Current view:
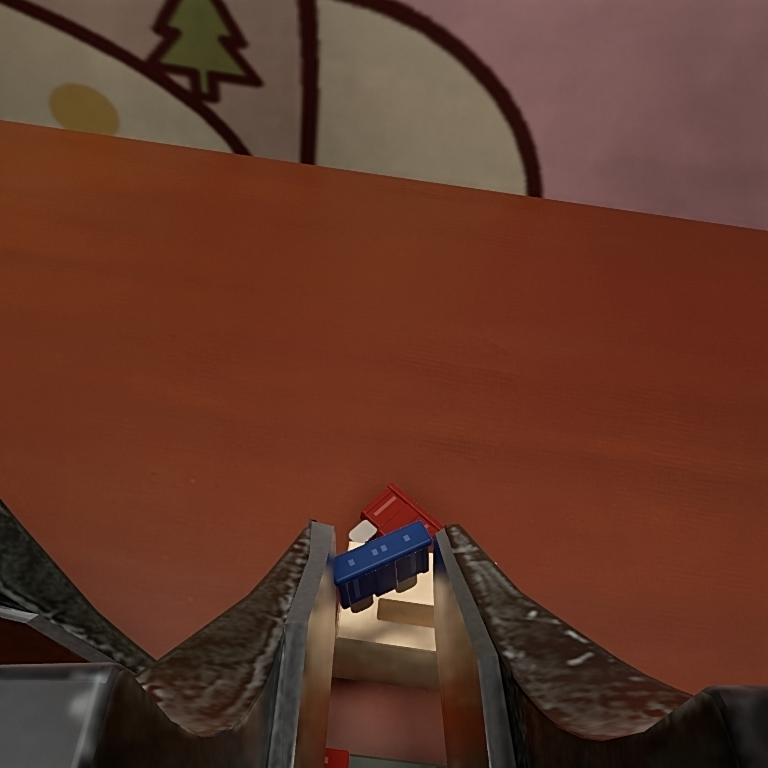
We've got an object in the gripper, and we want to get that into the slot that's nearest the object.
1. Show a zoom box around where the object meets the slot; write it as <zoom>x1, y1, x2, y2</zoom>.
<zoom>200, 460, 490, 750</zoom>
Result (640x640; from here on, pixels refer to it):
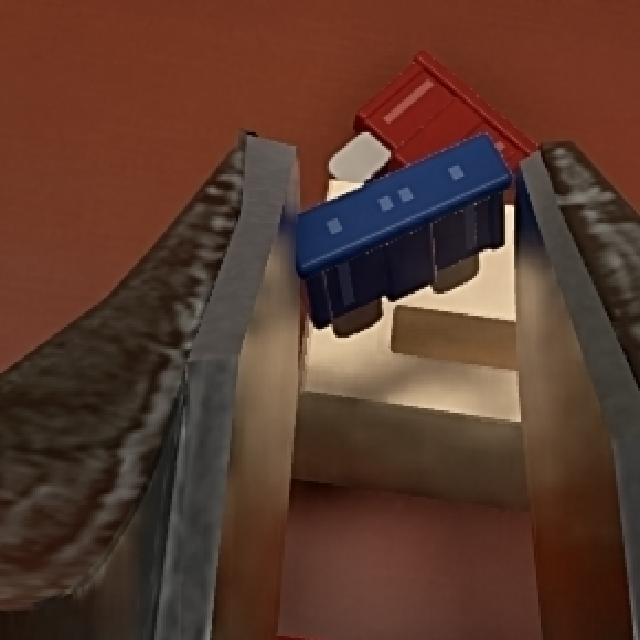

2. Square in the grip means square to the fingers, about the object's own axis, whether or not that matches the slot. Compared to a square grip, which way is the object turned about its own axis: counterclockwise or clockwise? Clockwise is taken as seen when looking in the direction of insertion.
Counterclockwise

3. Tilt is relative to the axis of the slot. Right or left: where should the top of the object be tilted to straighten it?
right

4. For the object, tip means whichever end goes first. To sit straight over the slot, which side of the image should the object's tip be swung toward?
Left

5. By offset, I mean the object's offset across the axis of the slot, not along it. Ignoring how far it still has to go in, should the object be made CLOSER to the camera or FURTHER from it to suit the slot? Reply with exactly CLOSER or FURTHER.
FURTHER

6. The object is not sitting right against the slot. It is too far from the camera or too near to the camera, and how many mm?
Too near to the camera, by 7.3 mm.

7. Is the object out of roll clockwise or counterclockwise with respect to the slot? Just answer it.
Counterclockwise

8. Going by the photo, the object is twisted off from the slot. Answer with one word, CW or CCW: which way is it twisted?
CCW

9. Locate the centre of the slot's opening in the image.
(488, 341)

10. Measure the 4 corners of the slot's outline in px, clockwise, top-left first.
(394, 303), (585, 331), (584, 380), (388, 352)

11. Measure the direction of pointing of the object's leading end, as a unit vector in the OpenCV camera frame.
[0.05, 0.65, 0.76]

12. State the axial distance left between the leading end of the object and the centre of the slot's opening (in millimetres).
15.8 mm

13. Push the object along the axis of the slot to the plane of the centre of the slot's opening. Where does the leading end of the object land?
(387, 379)
